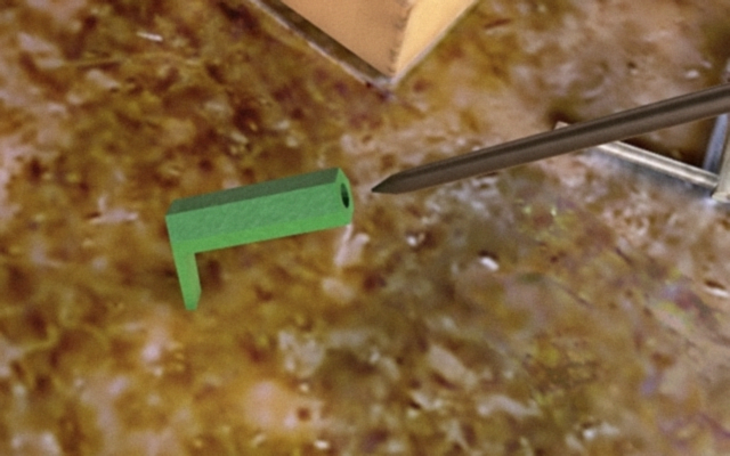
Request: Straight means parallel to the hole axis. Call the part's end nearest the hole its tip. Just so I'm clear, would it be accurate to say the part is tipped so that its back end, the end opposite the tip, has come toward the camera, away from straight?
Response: Yes

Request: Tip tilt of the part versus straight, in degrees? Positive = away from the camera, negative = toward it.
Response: +21°

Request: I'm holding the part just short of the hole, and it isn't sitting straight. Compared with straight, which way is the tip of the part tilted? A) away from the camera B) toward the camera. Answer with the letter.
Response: A

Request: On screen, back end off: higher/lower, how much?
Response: Higher, 3°

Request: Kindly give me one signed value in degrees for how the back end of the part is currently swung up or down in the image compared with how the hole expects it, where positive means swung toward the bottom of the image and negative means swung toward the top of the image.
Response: -3°

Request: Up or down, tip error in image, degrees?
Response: Down 3°
